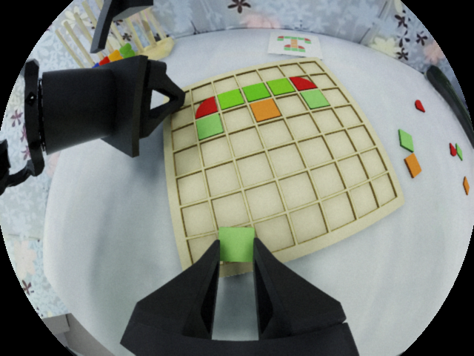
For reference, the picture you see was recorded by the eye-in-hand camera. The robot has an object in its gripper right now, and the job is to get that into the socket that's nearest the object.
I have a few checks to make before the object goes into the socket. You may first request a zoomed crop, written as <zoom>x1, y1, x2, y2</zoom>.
<zoom>180, 190, 280, 290</zoom>
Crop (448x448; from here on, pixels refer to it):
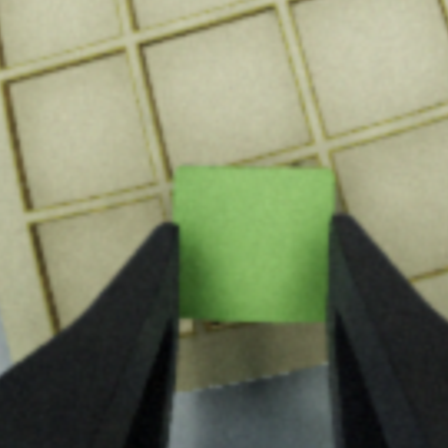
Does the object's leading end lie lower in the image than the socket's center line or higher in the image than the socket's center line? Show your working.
Leading end at [254, 242], socket at [261, 245]
Gap along the axis ≈ 11.8 mm
Pushed straight in, it lands at [264, 236]
Its miss has a component of 9.5 px up in the image
Scale that way ≈ 5.55 px/mm
Offset = 9.5 / 5.55 = 1.7 mm
Final answer: Higher
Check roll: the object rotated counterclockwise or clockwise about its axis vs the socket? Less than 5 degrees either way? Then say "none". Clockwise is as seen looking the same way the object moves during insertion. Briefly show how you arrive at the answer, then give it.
Across its leading end, its midline runs from [176, 239] to [332, 243]
Matched to the socket, that would run from [179, 260] to [329, 222]
So it's rolled about 16° clockwise
Final answer: Clockwise
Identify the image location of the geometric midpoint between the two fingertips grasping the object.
[253, 249]
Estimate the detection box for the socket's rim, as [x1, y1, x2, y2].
[172, 156, 354, 330]
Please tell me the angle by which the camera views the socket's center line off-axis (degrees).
10 degrees
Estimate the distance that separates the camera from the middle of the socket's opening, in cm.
13.4 cm
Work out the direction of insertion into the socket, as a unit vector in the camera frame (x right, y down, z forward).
[0.15, 0.29, 0.94]
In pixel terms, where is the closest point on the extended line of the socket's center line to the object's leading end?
[250, 252]
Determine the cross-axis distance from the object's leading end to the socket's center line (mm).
1.8 mm
